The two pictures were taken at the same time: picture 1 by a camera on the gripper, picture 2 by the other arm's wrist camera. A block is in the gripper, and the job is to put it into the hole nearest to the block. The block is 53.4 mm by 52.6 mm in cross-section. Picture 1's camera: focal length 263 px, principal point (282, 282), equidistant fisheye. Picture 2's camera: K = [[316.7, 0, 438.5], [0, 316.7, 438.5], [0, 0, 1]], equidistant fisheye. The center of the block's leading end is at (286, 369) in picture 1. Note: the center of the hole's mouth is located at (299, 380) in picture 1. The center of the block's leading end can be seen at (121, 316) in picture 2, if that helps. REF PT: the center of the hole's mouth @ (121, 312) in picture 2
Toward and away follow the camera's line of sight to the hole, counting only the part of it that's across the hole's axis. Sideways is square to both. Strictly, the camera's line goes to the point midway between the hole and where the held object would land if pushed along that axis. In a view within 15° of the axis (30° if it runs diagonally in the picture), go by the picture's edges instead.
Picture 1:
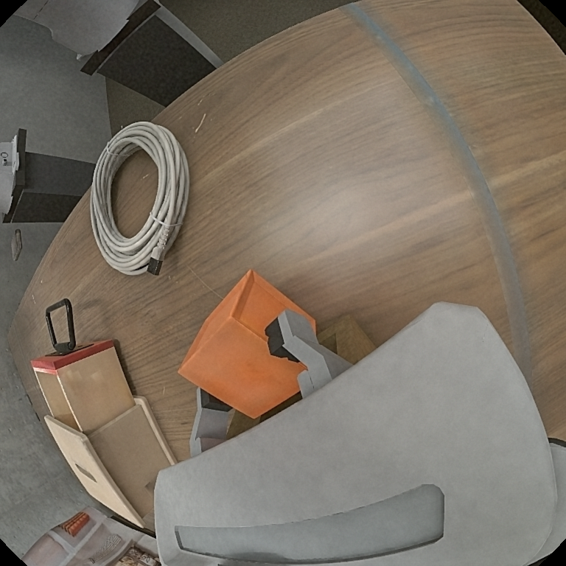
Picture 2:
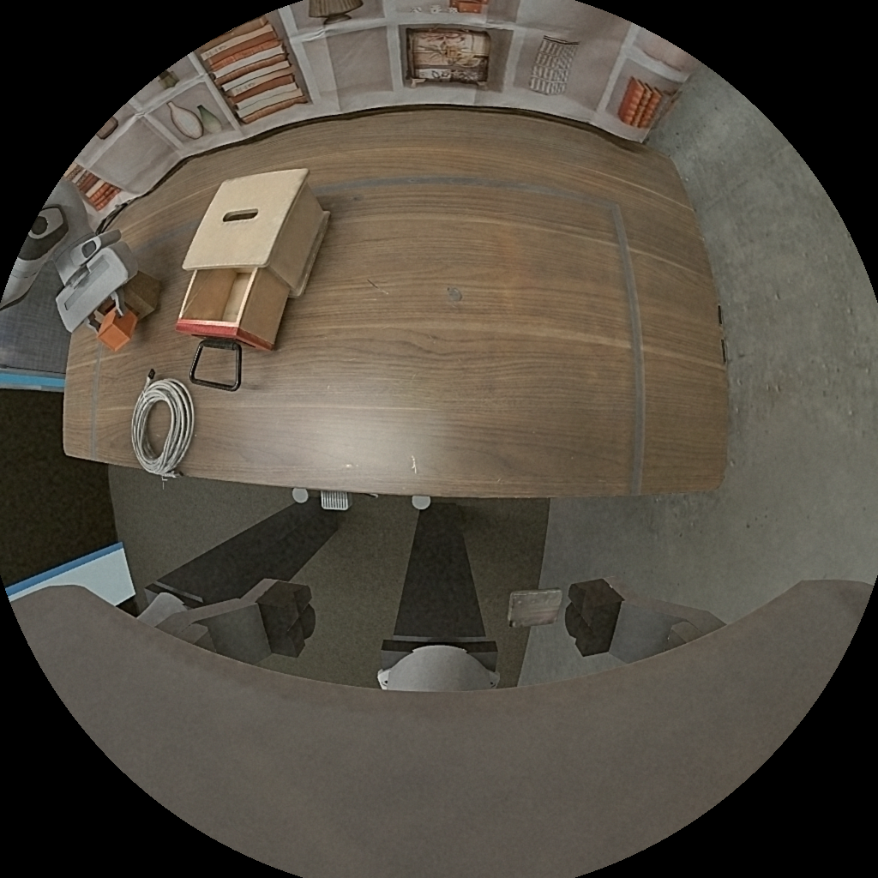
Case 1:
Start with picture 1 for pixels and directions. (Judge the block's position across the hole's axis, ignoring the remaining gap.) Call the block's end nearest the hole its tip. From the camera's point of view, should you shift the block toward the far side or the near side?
The near side

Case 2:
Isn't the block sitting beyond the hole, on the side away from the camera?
Yes

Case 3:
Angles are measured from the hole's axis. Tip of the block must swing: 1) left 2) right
1

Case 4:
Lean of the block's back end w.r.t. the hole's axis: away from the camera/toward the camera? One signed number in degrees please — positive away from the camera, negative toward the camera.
-1

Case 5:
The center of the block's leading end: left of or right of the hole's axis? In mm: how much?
Left, 0.2 mm
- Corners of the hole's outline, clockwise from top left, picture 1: (272, 371), (335, 332), (340, 393), (256, 431)
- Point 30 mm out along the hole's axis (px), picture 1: (266, 349)
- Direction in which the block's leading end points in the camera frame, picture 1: [0.75, 0.62, 0.24]
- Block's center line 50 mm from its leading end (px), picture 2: (113, 336)
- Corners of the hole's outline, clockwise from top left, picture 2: (104, 311), (120, 297), (140, 313), (123, 325)
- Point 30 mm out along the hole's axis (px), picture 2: (117, 325)
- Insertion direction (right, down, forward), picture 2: [-0.19, -0.95, 0.25]
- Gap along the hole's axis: 10.6 mm
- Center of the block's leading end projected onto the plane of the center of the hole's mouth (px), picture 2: (122, 312)
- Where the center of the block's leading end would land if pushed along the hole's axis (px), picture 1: (297, 379)
